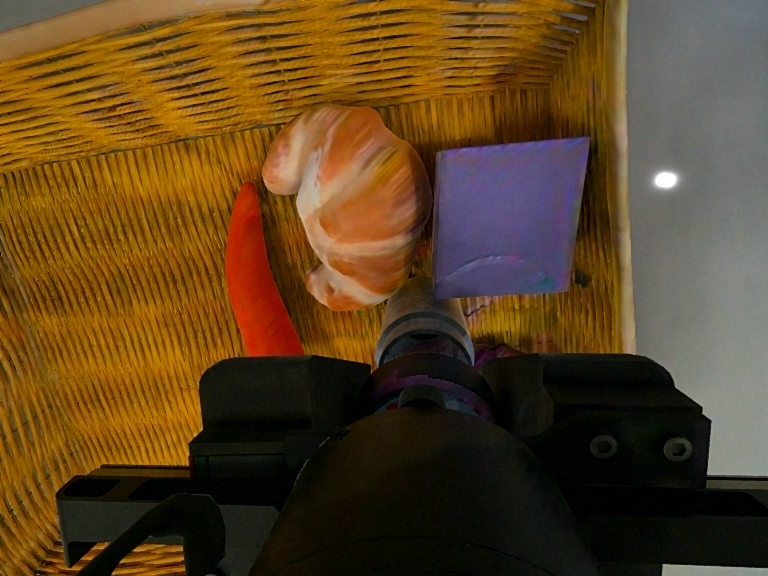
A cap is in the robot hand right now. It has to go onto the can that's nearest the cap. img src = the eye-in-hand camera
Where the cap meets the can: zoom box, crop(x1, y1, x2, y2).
crop(260, 250, 510, 500)
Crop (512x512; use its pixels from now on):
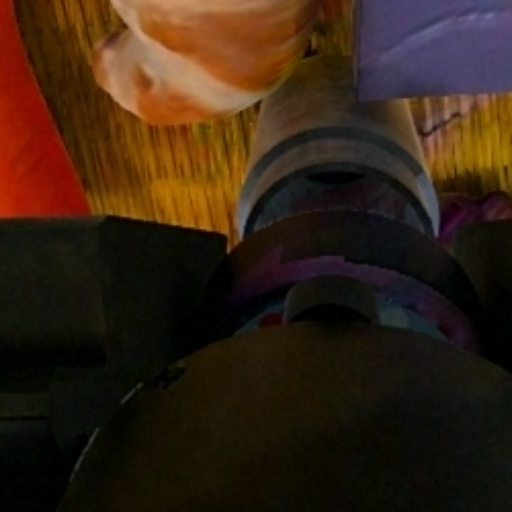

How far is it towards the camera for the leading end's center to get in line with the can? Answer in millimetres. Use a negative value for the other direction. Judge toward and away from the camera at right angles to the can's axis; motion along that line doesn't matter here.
0

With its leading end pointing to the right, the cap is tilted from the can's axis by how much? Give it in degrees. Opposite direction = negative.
1

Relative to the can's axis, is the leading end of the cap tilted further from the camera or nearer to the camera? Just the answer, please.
nearer

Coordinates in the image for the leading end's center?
(339, 333)

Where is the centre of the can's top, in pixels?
(338, 251)

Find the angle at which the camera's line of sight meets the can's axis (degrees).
28°

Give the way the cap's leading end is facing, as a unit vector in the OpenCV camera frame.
[0.09, -0.34, 0.94]

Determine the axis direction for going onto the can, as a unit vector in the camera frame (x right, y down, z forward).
[0.08, -0.29, 0.95]
